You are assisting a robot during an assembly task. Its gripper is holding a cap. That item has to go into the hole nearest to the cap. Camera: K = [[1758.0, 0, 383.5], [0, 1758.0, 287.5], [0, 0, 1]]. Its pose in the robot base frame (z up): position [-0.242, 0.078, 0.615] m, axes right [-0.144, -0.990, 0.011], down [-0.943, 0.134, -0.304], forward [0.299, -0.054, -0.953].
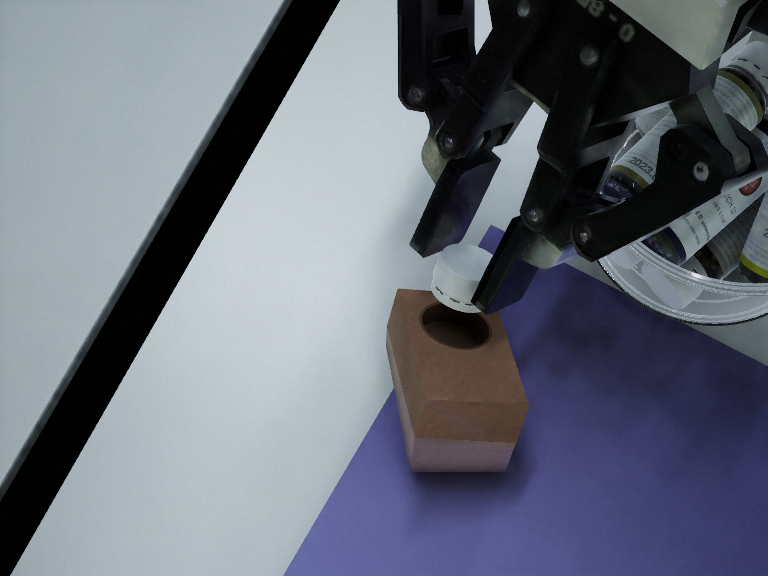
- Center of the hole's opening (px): (455,325)
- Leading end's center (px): (460,294)
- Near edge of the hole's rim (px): (449,345)
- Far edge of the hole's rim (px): (461,306)
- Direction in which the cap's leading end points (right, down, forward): [-0.26, 0.79, 0.55]
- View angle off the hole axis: 54°
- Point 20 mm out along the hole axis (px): (470,278)
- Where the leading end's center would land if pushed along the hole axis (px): (451,324)
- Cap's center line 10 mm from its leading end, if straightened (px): (467,270)
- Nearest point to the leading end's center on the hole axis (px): (465,295)

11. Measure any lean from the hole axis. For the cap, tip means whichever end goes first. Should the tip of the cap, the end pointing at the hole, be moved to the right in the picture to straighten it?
Yes

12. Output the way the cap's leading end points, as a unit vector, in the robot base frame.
[-0.55, 0.33, -0.77]

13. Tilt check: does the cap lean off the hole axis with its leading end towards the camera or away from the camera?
Towards

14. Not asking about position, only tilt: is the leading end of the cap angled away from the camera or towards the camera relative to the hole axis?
Towards

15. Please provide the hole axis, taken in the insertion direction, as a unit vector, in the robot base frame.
[-0.53, 0.29, -0.80]

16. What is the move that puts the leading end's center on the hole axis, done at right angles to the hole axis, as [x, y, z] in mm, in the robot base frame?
[-0.5, -1.5, -0.2]

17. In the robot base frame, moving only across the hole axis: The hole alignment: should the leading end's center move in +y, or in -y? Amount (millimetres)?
2 mm -y

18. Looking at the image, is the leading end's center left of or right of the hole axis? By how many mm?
2 mm left

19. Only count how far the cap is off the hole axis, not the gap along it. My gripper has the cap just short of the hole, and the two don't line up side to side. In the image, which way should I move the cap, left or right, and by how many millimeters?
Right, 2 mm
